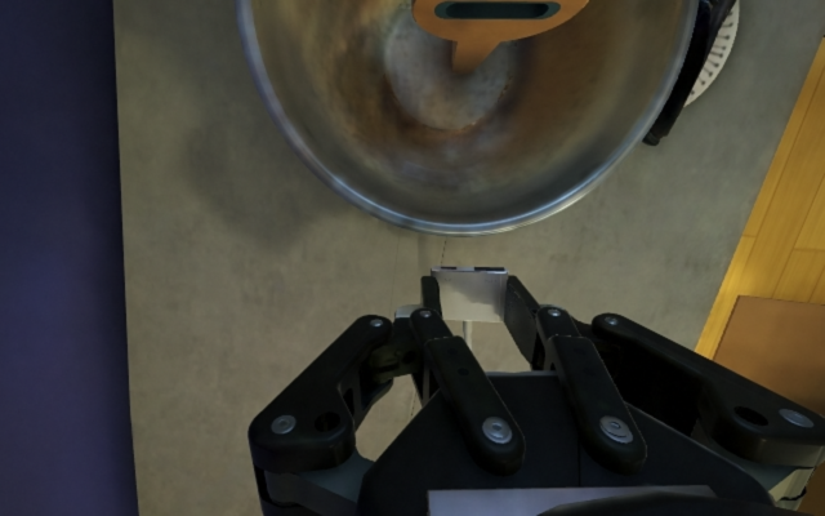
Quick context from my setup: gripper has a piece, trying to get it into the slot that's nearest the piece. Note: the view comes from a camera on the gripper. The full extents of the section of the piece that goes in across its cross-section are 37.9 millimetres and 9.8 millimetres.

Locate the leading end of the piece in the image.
[469, 267]

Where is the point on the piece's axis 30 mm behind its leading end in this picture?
[467, 323]

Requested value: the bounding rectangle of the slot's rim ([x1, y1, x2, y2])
[445, 2, 548, 18]

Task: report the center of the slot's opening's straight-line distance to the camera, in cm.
16.6 cm

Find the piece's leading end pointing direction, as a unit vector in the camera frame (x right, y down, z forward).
[-0.01, -0.97, -0.24]

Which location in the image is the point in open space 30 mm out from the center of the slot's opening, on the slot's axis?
[492, 93]

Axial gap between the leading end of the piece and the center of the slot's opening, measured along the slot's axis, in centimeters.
10.69 cm

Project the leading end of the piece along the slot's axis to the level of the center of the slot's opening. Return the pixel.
[479, 17]

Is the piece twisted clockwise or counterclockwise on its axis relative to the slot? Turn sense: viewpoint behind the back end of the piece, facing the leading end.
Counterclockwise

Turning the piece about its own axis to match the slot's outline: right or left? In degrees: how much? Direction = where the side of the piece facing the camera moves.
Right, 9°

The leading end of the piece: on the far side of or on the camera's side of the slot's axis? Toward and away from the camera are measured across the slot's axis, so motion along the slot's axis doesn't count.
Far side

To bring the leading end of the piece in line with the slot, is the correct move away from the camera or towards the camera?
Towards

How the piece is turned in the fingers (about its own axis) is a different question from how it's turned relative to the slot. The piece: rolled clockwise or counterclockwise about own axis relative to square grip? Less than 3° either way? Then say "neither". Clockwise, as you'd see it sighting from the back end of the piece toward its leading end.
Counterclockwise

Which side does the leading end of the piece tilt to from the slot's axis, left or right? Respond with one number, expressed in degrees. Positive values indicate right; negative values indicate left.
0

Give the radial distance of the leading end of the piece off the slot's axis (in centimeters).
0.82 cm
